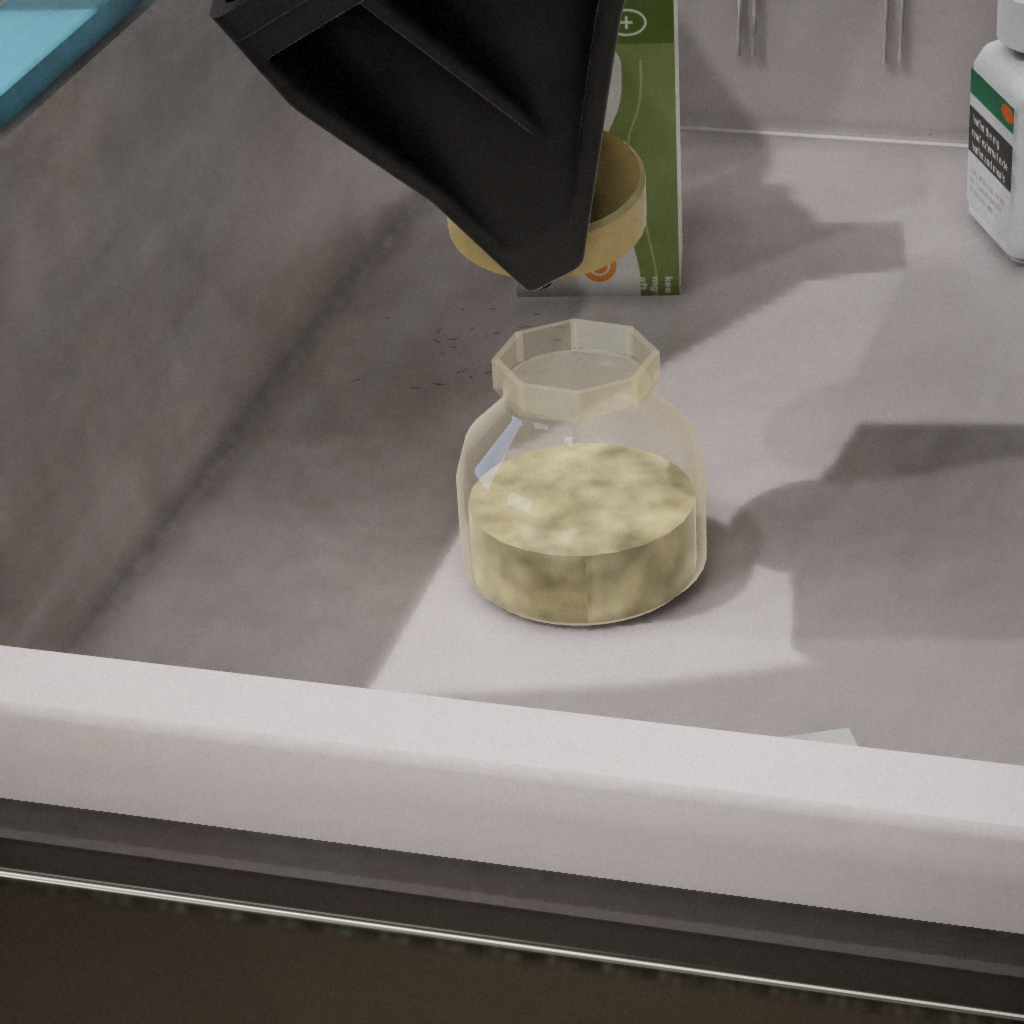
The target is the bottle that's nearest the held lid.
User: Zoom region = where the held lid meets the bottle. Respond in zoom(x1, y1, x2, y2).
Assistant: zoom(390, 130, 720, 460)
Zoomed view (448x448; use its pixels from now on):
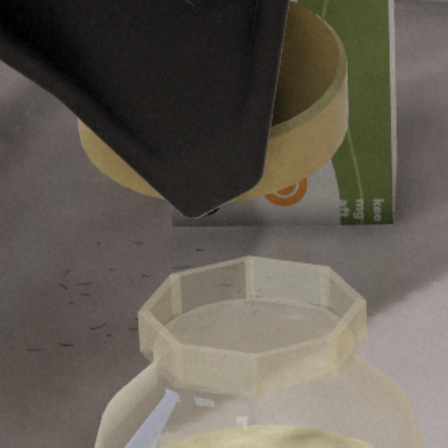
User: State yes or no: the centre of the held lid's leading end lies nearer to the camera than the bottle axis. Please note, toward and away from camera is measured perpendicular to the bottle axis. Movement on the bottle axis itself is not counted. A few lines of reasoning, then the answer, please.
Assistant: Leading end at [213, 120], bottle at [252, 306]
Gap along the axis ≈ 24.9 mm
Pushed straight on, it lands at [220, 283]
Its miss has a component of 24.3 px further from the camera
Scale that way ≈ 3.23 px/mm
Offset = 24.3 / 3.23 = 7.5 mm
Final answer: No
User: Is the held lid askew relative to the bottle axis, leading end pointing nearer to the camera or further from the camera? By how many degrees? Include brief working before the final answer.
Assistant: Leading end at [213, 120]
10 mm back along its center line: [210, 60]
If it were straight, that would be at [210, 52]
The difference has a component of 6.2 px nearer to the camera
At about 2.92 px/mm, that's 6.2 / 2.92 = 2.1 mm
Its upper end leans asin(2.1 / 10) = 12° that way, so its leading end points further from the camera
Final answer: Further, 12 deg
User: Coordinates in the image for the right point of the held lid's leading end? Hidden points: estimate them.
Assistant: [348, 113]
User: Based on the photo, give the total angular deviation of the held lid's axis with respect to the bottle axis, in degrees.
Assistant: 12 deg
